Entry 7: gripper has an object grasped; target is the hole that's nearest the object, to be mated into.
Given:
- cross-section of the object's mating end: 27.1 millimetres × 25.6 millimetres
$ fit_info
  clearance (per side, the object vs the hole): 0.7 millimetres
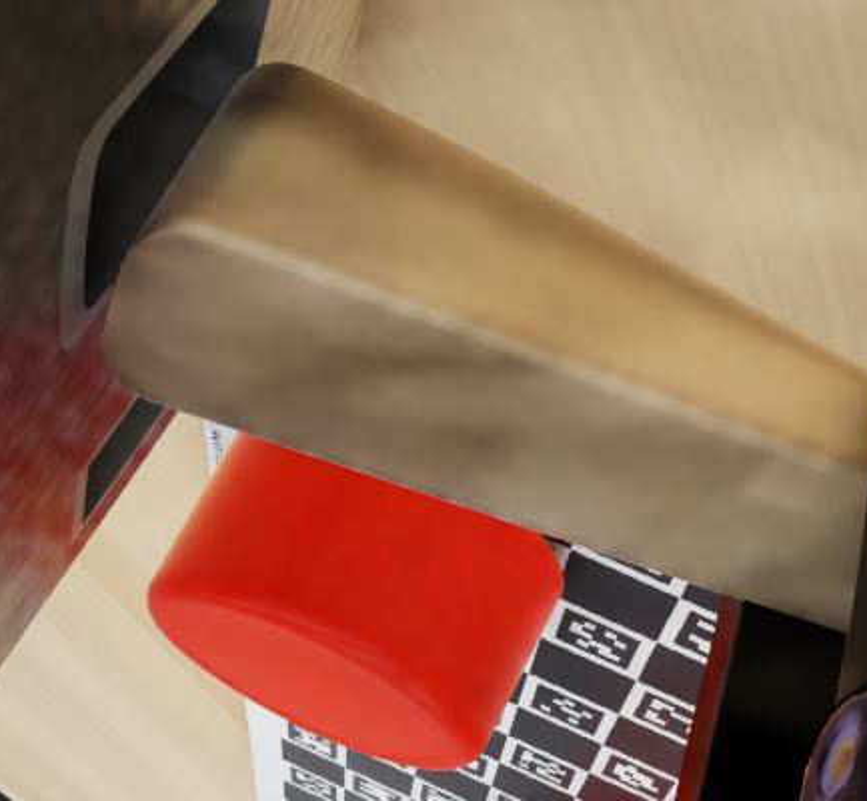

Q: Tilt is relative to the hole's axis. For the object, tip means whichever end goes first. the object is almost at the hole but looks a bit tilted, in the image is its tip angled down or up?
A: its tip is angled down.

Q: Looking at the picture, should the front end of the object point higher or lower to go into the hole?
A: higher

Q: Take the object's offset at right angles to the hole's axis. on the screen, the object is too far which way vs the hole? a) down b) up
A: a

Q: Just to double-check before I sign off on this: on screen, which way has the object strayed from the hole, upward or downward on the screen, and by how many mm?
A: Downward, 5.8 mm

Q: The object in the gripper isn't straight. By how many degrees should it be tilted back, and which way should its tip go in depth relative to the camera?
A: 3°, tip away from the camera

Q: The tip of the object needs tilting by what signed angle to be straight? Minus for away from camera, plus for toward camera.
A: -3°

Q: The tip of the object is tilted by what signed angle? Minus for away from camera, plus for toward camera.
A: +3°

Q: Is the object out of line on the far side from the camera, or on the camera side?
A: On the far side from the camera, 4.5 mm.

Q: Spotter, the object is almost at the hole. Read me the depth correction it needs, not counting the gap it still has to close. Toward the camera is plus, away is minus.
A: +4.5 mm

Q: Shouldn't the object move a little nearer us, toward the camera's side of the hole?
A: Yes
